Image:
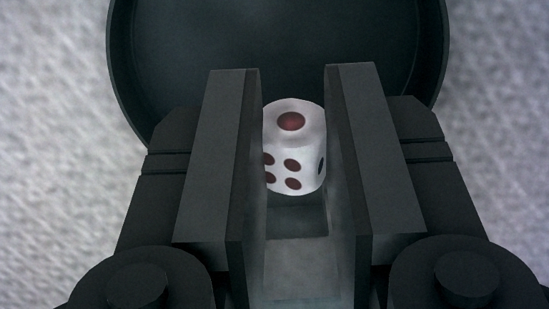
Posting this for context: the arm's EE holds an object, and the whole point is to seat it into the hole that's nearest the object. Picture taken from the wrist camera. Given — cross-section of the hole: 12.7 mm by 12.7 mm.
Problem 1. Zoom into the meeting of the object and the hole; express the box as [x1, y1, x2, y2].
[190, 49, 450, 309]
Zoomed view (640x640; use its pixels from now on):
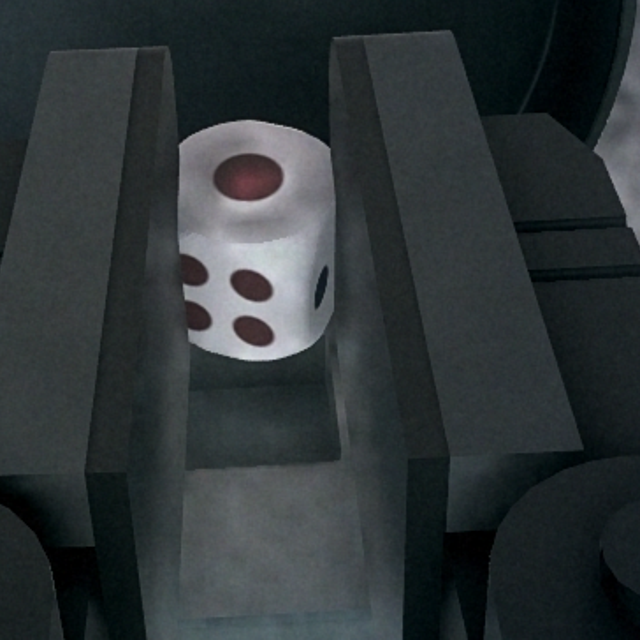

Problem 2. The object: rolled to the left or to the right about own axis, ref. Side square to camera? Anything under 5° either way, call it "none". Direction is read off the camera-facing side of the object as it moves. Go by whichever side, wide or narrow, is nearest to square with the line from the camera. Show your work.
Across its leading end, its midline runs from (177, 279) to (332, 318)
Square to the camera, that would run from (171, 302) to (336, 295)
So it's rolled about 22° to the left
Answer: left

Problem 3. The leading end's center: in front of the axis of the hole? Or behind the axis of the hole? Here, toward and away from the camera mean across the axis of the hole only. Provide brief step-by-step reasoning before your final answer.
Leading end at (253, 298), hole at (254, 399)
Gap along the axis ≈ 19.7 mm
Pushed straight in, it lands at (260, 471)
Its miss has a component of 72.1 px toward the viewer
Scale that way ≈ 10.49 px/mm
Offset = 72.1 / 10.49 = 6.9 mm
Answer: in front

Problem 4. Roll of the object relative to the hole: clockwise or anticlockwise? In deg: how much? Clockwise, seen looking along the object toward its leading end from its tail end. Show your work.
Across its leading end, its midline runs from (177, 279) to (332, 318)
Matched to the hole, that would run from (171, 303) to (336, 293)
So it's rolled about 23° clockwise
Answer: clockwise, 23°

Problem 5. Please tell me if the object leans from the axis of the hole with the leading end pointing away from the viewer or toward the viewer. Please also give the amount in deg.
toward, 1°

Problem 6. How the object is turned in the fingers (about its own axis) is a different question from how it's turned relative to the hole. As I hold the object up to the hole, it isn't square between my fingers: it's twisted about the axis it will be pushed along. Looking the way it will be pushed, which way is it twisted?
Clockwise

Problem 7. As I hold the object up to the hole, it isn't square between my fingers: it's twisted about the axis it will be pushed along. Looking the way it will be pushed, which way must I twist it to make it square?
Counterclockwise
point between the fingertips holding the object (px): (258, 243)
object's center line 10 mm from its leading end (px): (248, 188)
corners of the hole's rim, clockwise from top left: (172, 342), (327, 333), (342, 461), (175, 471)
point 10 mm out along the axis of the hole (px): (250, 316)
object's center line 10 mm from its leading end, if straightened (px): (249, 190)
